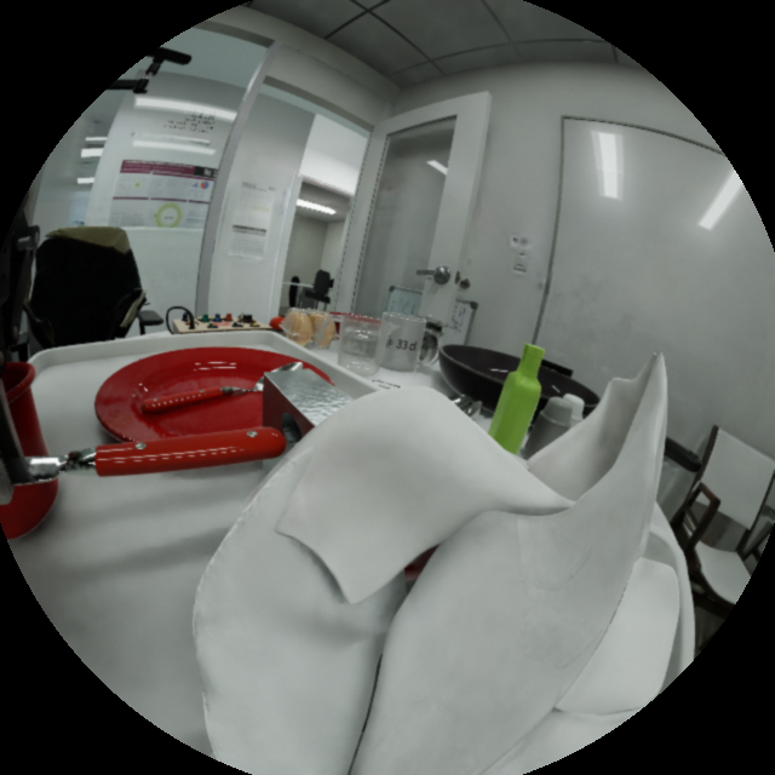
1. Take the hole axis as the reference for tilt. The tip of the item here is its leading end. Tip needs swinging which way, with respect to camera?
Toward the camera.

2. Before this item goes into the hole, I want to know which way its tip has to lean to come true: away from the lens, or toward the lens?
Toward the lens

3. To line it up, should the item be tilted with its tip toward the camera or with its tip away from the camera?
Tilt it 2° with its tip toward the camera.

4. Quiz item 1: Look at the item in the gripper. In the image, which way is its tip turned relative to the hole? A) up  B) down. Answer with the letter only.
B

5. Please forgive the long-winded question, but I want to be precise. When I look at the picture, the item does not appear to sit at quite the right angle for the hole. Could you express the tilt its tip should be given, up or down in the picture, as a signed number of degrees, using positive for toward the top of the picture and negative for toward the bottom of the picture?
+4°

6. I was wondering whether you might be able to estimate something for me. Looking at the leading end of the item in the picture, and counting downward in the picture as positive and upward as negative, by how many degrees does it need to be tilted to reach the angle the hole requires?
-4°

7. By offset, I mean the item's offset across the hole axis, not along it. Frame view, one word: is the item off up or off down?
down

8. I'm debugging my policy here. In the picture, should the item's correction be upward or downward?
Upward

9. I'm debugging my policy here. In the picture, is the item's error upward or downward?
Downward
